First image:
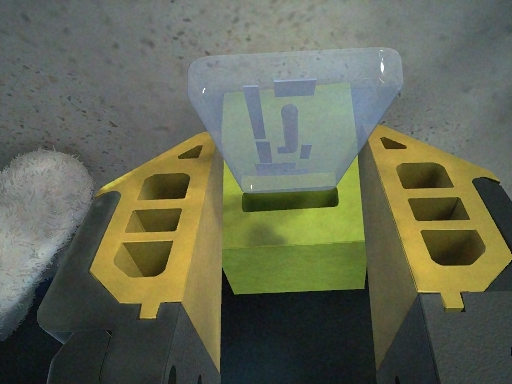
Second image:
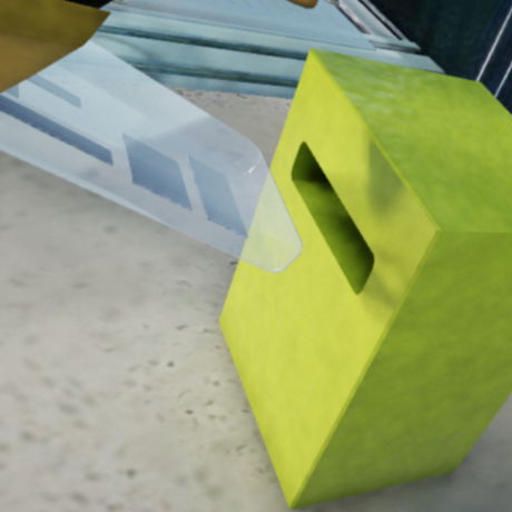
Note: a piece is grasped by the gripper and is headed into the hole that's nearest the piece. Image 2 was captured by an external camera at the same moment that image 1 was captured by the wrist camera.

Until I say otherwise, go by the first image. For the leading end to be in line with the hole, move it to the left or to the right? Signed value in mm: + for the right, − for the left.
-0.4

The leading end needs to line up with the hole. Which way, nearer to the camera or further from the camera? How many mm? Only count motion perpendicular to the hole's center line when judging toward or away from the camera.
further, 0.4 mm

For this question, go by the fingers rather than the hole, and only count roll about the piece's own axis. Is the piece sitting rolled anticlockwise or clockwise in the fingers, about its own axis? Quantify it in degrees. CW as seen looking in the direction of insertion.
anticlockwise, 1 deg

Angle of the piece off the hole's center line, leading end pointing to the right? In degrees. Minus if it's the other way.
-1

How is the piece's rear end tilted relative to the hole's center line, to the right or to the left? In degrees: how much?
right, 1 deg

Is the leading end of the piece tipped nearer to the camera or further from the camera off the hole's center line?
further

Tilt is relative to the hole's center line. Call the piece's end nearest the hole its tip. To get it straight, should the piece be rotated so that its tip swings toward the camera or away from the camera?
Toward the camera
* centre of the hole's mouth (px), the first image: (289, 199)
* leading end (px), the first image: (288, 183)
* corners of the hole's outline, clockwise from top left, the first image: (242, 191), (337, 185), (339, 206), (241, 212)
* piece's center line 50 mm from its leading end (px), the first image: (289, 158)
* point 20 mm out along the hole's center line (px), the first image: (285, 172)
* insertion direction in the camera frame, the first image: [0.13, 0.53, 0.84]
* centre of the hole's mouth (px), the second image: (328, 213)
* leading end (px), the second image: (273, 208)
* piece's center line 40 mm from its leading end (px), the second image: (79, 103)
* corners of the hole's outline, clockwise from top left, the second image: (302, 137), (376, 260), (357, 299), (289, 175)
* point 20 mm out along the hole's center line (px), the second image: (235, 209)
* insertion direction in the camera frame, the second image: [0.80, -0.02, 0.60]
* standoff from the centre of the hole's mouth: 12.2 mm
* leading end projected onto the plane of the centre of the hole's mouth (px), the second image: (328, 211)
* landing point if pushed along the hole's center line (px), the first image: (290, 199)

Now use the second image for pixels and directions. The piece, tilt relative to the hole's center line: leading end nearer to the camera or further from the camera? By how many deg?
further, 13 deg

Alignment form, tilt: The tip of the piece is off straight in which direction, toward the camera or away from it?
The tip is off straight by 13° away from the camera.
